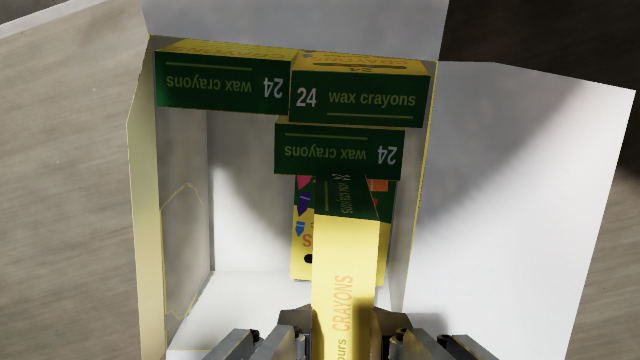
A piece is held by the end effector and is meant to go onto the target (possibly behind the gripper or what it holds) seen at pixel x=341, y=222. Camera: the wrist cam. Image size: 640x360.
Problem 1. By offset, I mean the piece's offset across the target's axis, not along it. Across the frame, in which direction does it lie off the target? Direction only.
left

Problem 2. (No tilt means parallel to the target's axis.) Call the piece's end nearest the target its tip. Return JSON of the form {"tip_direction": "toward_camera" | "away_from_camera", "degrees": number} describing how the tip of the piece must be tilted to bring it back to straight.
{"tip_direction": "toward_camera", "degrees": 3}

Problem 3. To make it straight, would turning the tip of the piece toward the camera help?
Yes

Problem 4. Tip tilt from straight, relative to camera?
3° away from the camera.

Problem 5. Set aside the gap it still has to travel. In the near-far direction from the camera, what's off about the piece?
It's too near the camera.

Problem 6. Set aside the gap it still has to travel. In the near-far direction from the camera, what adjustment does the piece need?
Move it farther from the camera.

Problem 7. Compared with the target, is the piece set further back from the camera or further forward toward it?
Further forward

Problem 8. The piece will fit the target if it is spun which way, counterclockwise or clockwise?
clockwise
